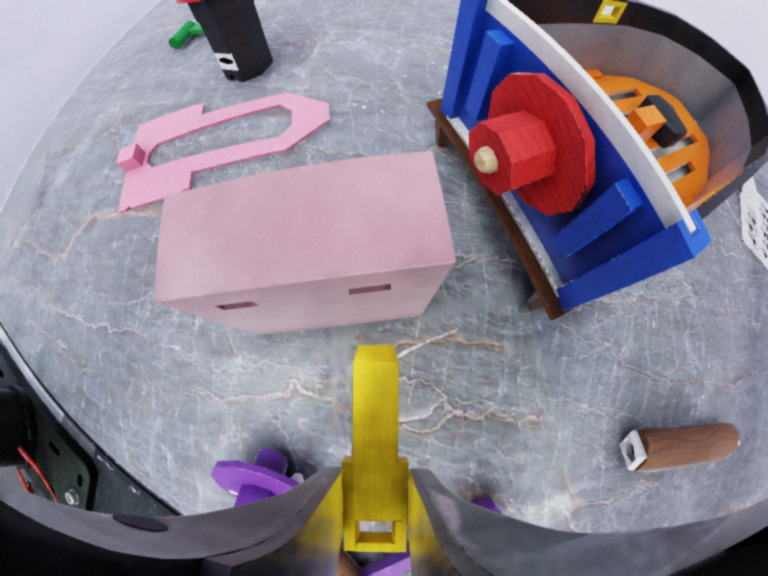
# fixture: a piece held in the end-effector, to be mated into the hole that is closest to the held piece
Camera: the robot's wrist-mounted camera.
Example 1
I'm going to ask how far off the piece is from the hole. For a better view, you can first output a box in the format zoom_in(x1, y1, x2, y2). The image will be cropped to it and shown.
zoom_in(250, 210, 570, 530)
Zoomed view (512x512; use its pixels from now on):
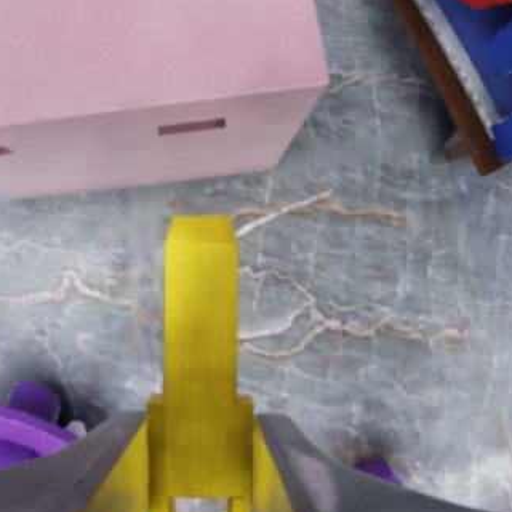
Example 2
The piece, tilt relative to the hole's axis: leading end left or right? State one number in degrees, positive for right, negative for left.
7
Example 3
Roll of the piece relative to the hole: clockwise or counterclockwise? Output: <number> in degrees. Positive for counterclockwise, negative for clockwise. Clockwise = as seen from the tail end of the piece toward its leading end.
1
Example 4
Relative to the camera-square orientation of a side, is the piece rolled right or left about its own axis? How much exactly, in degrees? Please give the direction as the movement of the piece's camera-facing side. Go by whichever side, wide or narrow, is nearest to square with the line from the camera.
Left, 2 degrees
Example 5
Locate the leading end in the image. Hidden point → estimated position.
[201, 216]
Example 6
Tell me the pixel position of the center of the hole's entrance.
[191, 127]
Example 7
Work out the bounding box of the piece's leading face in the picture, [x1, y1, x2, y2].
[170, 215, 232, 216]
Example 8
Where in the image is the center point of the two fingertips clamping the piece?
[199, 413]
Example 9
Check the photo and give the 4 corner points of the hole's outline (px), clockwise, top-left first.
[154, 127], [226, 118], [225, 127], [158, 135]
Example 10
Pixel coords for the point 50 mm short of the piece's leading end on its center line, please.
[200, 475]
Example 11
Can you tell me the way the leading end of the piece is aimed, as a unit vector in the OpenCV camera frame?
[0.01, -0.98, 0.22]
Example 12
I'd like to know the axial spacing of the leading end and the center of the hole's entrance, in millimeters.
17.7 mm
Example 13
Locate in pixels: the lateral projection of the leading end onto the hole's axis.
[202, 217]
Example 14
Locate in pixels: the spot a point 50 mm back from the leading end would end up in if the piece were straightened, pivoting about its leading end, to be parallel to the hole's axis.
[235, 474]
